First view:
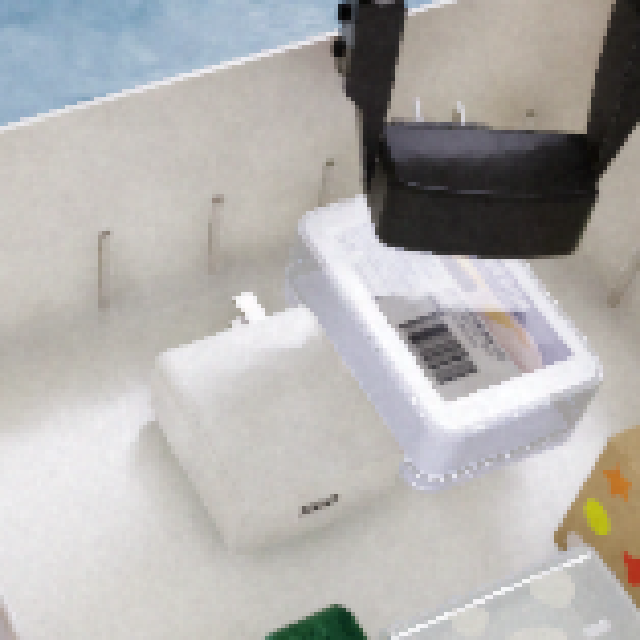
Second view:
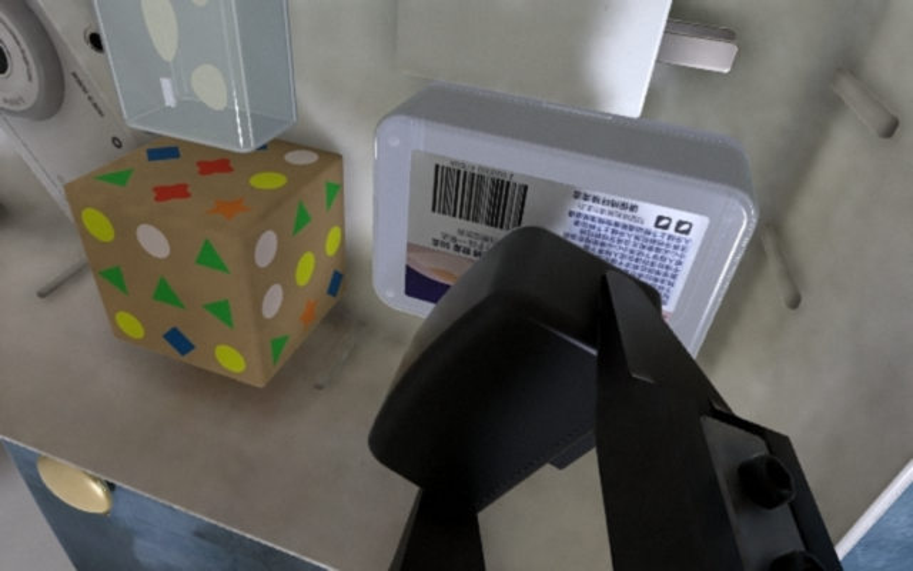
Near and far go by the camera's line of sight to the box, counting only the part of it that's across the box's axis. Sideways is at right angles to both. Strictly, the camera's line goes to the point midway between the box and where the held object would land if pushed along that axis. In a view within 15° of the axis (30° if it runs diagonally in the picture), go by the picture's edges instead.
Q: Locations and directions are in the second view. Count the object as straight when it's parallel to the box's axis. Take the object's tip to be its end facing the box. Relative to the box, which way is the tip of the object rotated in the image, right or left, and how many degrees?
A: Left, 5 degrees
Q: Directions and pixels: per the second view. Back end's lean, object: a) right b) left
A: a
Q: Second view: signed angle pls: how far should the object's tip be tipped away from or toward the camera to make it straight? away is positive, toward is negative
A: +2°
